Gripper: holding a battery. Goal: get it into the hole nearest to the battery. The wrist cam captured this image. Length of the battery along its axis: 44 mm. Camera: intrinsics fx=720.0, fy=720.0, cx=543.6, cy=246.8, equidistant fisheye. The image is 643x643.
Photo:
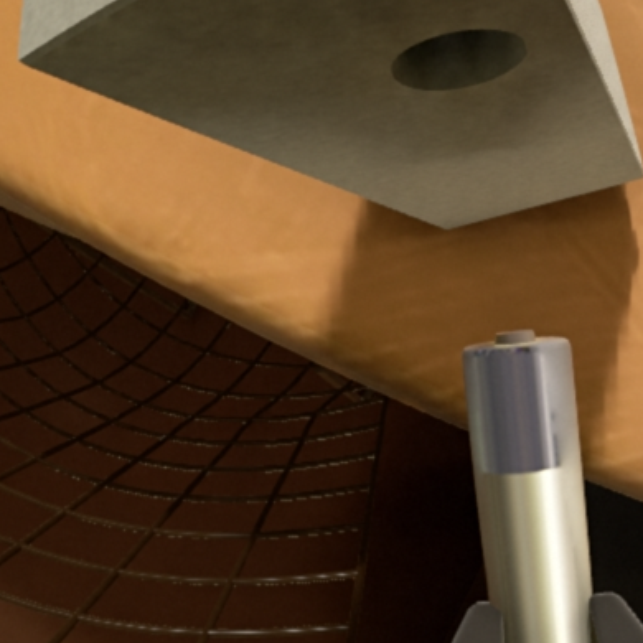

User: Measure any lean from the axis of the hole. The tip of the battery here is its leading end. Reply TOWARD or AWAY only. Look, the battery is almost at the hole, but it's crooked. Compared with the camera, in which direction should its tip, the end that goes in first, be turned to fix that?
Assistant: AWAY
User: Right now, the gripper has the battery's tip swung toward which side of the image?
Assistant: Right
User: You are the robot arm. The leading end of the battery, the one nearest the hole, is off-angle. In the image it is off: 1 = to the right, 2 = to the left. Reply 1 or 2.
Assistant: 1
